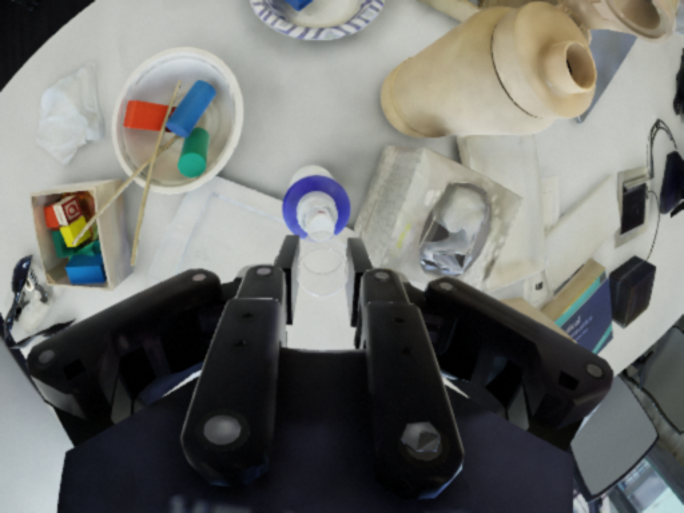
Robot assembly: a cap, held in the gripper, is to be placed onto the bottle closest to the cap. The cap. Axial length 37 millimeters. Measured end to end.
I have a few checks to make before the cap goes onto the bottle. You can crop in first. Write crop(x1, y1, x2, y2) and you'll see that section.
crop(240, 190, 380, 330)
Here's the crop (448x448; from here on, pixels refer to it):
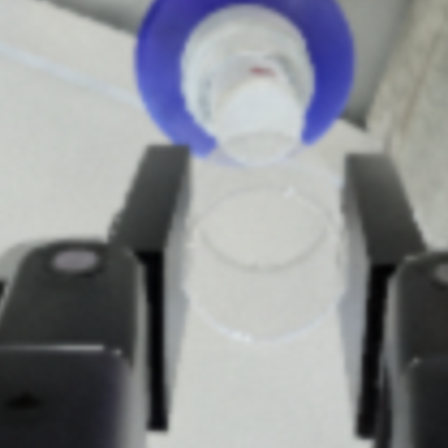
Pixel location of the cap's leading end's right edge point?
[334, 190]
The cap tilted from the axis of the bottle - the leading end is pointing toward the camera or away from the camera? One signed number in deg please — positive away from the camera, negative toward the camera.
+8
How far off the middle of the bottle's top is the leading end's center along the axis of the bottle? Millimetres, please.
Hard to tell from this far: probably 5 to 23 mm. A closer look would help.
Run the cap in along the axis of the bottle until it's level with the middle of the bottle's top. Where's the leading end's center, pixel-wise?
[256, 165]
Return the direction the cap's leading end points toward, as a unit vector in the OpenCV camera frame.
[-0.07, -0.22, 0.97]
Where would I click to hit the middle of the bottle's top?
[258, 123]
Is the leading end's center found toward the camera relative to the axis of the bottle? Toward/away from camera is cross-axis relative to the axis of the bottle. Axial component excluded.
No
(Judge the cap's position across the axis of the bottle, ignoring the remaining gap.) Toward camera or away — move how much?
7.6 mm toward the camera.
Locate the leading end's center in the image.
[262, 202]
